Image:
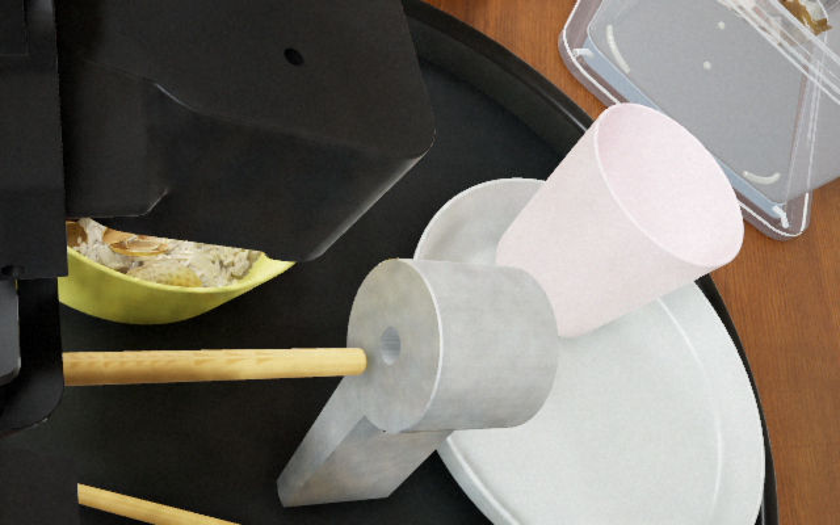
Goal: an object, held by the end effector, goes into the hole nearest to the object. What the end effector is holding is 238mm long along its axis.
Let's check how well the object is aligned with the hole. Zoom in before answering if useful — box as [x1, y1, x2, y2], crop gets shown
[240, 240, 440, 440]
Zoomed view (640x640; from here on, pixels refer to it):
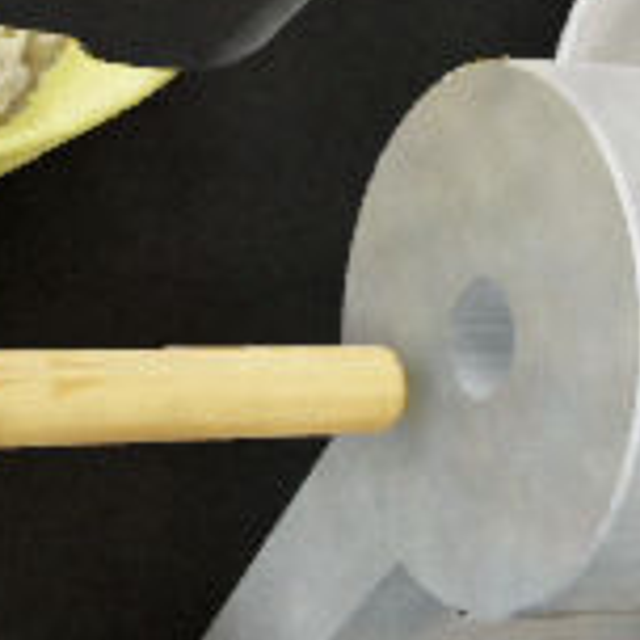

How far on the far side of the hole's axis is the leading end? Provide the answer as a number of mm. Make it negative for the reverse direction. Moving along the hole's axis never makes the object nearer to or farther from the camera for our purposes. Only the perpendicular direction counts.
-2.5

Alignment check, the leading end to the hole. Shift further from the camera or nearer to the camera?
further

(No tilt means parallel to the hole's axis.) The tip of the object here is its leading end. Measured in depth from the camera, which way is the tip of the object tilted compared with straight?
Toward the camera

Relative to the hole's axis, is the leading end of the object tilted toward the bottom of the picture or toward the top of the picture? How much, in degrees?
1° up

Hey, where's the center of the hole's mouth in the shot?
[480, 337]

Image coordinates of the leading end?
[392, 388]

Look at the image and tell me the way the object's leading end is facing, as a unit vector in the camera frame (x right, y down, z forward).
[0.87, 0.03, 0.49]

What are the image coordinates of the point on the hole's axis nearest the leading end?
[378, 336]

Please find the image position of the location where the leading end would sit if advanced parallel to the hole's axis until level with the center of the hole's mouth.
[496, 388]
